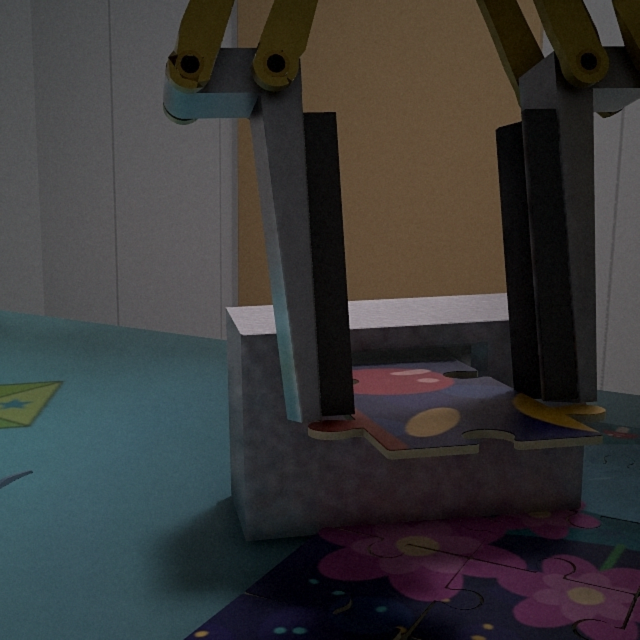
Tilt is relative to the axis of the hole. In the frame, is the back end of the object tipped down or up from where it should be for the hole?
up
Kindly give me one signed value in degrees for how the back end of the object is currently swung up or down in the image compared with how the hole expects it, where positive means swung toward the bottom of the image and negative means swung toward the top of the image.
-4.8°
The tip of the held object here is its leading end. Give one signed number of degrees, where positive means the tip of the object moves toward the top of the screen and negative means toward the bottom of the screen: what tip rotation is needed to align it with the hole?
4.8
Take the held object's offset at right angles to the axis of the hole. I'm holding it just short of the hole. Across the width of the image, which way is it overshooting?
To the left.
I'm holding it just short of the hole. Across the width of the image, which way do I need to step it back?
To the right.
